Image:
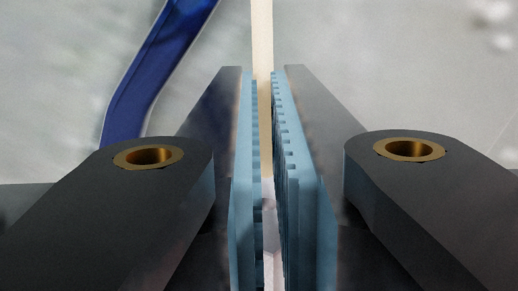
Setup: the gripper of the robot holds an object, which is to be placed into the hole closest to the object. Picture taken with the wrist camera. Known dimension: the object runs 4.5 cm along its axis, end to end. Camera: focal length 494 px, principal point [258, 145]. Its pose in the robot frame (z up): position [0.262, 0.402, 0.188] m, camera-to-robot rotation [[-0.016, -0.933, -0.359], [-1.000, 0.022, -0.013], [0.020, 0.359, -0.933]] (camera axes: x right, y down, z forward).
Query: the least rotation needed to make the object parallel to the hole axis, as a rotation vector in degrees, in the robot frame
[0, -4, -1]

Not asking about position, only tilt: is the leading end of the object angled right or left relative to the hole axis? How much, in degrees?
right, 0.9°

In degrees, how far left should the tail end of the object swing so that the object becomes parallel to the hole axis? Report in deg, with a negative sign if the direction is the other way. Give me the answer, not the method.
-0.9

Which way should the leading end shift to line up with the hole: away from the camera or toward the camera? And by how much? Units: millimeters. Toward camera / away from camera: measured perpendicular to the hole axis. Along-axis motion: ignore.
away, 3 mm

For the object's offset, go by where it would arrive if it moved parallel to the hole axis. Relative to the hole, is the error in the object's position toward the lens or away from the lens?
Toward the lens

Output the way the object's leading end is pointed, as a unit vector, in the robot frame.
[-1.00, -0.01, 0.07]

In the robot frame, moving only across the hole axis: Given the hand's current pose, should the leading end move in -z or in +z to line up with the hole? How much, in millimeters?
-z, 3 mm

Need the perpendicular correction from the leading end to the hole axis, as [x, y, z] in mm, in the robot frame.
[0.0, 0.3, -2.7]

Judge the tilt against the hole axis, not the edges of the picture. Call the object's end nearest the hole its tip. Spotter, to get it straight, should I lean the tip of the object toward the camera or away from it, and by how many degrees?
Away from the camera, 3.7°

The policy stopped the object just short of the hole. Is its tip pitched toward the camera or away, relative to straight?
Its tip is pitched toward the camera.

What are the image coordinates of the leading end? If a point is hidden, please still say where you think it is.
[265, 176]

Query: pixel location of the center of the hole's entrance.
[264, 204]

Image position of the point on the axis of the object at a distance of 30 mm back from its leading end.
[262, 45]

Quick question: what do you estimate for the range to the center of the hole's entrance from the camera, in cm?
12.2 cm

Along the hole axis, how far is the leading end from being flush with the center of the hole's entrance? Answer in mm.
9 mm

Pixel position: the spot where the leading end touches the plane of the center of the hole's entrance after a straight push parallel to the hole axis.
[266, 209]

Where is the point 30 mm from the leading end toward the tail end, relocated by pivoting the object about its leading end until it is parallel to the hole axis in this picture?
[264, 46]
